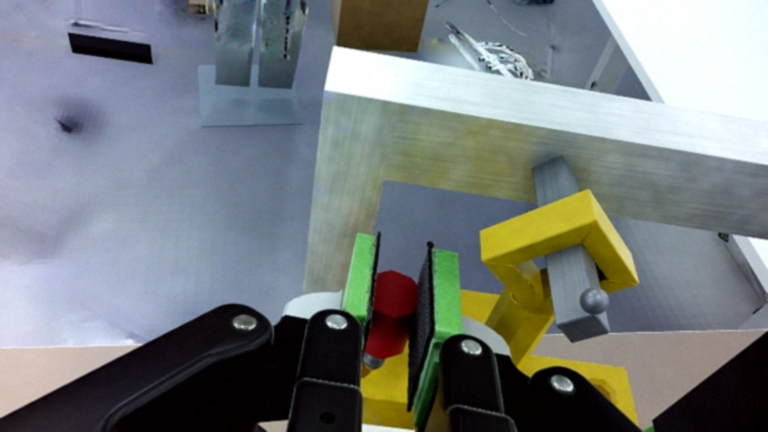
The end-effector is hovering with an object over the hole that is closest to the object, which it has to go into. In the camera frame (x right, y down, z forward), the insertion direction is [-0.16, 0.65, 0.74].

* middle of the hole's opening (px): (359, 362)
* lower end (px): (371, 365)
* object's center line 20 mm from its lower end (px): (382, 329)
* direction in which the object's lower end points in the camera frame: [-0.17, 0.71, 0.69]
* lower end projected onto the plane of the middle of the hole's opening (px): (368, 377)
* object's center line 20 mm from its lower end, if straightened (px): (381, 334)

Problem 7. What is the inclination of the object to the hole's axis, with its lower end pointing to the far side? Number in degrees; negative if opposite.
-4.4

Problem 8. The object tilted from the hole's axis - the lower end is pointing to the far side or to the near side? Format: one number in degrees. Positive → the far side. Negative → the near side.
-4.4

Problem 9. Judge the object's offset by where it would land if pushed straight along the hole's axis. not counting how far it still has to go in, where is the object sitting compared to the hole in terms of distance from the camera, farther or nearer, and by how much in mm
nearer, 4 mm

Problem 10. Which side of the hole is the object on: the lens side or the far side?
the lens side

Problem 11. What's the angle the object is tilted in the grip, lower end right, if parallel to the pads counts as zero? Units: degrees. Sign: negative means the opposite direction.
1.3
